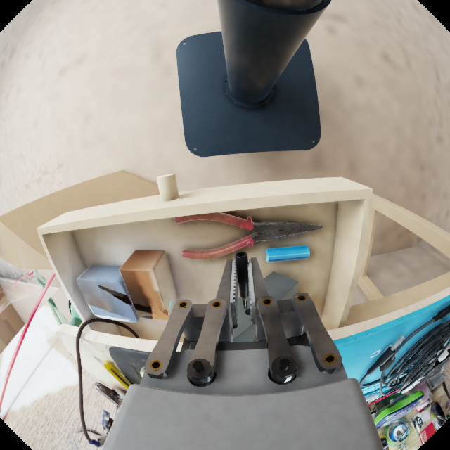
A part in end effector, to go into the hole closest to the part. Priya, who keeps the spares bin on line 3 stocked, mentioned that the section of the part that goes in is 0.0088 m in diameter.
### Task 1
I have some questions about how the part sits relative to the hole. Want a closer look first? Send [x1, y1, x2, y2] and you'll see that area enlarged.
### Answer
[200, 260, 300, 360]
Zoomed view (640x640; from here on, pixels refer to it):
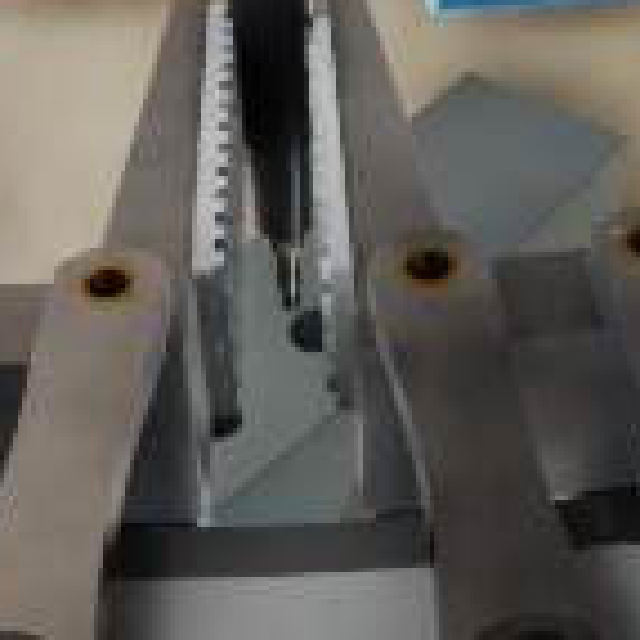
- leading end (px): x=291, y=308
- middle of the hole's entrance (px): x=319, y=330
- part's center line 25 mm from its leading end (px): x=282, y=185
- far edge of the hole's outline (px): x=317, y=308
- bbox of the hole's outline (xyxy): [288, 308, 351, 352]
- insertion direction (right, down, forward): [0.12, 0.93, 0.36]
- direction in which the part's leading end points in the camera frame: [0.11, 0.92, 0.37]
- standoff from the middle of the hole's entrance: 2 mm
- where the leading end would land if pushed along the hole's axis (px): x=292, y=318

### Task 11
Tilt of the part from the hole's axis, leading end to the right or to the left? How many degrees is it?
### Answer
0°

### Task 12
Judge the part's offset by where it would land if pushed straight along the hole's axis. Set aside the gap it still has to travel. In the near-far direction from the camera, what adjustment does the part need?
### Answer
Move it nearer the camera.

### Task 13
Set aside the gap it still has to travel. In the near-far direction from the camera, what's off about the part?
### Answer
It's too far from the camera.
